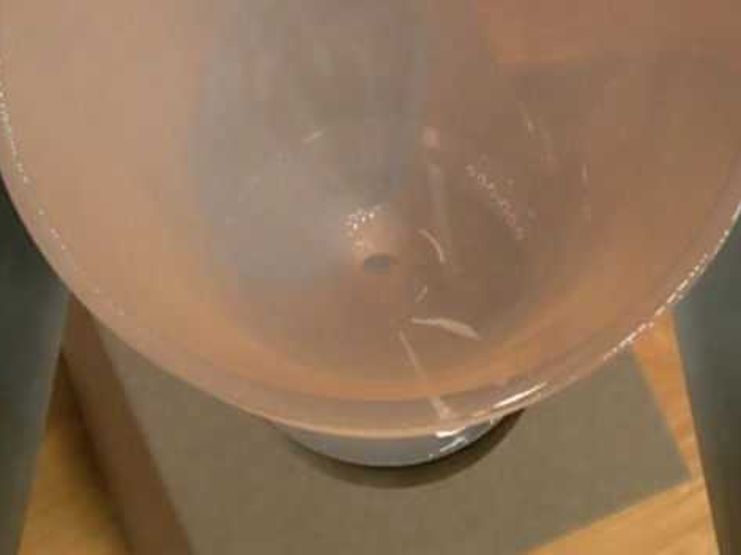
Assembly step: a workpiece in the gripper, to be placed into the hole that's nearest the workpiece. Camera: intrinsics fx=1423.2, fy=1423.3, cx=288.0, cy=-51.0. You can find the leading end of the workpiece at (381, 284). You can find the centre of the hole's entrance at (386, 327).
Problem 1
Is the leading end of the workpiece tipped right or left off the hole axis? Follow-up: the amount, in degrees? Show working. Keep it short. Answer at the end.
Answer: Leading end at (381, 284)
50 mm back along its center line: (380, 258)
If it were straight, that would be at (383, 326)
The difference has a component of 2.6 px left
At about 5.81 px/mm, that's 2.6 / 5.81 = 0.4 mm
Its back end leans asin(0.4 / 50) = 0° that way
Answer: 0°
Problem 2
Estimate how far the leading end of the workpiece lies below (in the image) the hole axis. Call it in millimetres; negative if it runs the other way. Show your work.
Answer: Leading end at (381, 284), hole at (386, 327)
Gap along the axis ≈ 30.1 mm
Pushed straight in, it lands at (380, 266)
Its miss has a component of 61.0 px up in the image
Scale that way ≈ 4.48 px/mm
Offset = 61.0 / 4.48 = 13.6 mm
Answer: -13.6
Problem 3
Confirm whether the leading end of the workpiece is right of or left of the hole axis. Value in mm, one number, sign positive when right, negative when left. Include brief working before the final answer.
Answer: Leading end at (381, 284), hole at (386, 327)
Gap along the axis ≈ 30.1 mm
Pushed straight in, it lands at (380, 266)
Its miss has a component of 5.8 px left
Scale that way ≈ 4.41 px/mm
Offset = 5.8 / 4.41 = 1.3 mm
Answer: -1.3
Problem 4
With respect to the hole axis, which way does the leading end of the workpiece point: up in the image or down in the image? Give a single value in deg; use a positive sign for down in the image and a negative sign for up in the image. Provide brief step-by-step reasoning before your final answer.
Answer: Leading end at (381, 284)
50 mm back along its center line: (380, 258)
If it were straight, that would be at (383, 326)
The difference has a component of 66.3 px up in the image
At about 5.9 px/mm, that's 66.3 / 5.9 = 11.2 mm
Its back end leans asin(11.2 / 50) = 13° that way, so its leading end points down in the image
Answer: +13
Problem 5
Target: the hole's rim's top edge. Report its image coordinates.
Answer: (385, 168)
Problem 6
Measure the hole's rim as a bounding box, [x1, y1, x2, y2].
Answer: [231, 170, 544, 487]
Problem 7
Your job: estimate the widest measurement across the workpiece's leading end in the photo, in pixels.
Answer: 348 px
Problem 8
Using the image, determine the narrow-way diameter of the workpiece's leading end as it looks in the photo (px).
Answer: 337 px
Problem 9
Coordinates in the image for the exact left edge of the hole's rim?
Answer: (230, 325)
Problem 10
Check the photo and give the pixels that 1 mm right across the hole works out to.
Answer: 4.4
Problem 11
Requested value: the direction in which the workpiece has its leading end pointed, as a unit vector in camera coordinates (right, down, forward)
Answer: [0.07, 0.31, 0.95]
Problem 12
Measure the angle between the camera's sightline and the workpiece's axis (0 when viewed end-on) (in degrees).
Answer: 5°
